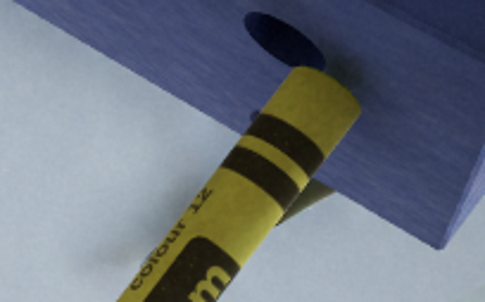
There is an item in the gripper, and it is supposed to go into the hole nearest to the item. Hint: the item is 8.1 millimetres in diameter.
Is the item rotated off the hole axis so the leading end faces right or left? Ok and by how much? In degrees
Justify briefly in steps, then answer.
Leading end at (328, 88)
20 mm back along its center line: (206, 248)
If it were straight, that would be at (209, 249)
The difference has a component of 3.4 px left
At about 9.97 px/mm, that's 3.4 / 9.97 = 0.3 mm
Its rear end leans asin(0.3 / 20) = 1° that way, so its leading end points right
Answer: right, 1°
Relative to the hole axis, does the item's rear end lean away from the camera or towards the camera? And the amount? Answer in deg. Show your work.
Leading end at (328, 88)
20 mm back along its center line: (206, 248)
If it were straight, that would be at (209, 249)
The difference has a component of 1.5 px away from the camera
At about 2.0 px/mm, that's 1.5 / 2.0 = 0.8 mm
Its rear end leans asin(0.8 / 20) = 2° that way, so its leading end points towards the camera
Answer: away, 2°
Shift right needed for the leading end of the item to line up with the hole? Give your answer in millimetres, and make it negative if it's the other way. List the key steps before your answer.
Leading end at (328, 88), hole at (284, 43)
Gap along the axis ≈ 2.2 mm
Pushed straight in, it lands at (341, 71)
Its miss has a component of 62.8 px right
Scale that way ≈ 9.91 px/mm
Offset = 62.8 / 9.91 = 6.3 mm
Answer: -6.3
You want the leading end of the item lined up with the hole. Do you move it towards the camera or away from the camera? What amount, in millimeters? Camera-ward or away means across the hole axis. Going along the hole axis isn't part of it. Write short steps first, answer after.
Leading end at (328, 88), hole at (284, 43)
Gap along the axis ≈ 2.2 mm
Pushed straight in, it lands at (341, 71)
Its miss has a component of 8.6 px towards the camera
Scale that way ≈ 3.67 px/mm
Offset = 8.6 / 3.67 = 2.3 mm
Answer: away, 2.3 mm
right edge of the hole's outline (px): (324, 70)
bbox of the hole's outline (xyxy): [243, 12, 325, 73]
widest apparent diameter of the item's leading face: 81 px
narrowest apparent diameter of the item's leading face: 26 px
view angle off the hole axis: 70°
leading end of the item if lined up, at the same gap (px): (271, 60)
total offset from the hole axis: 6.8 mm
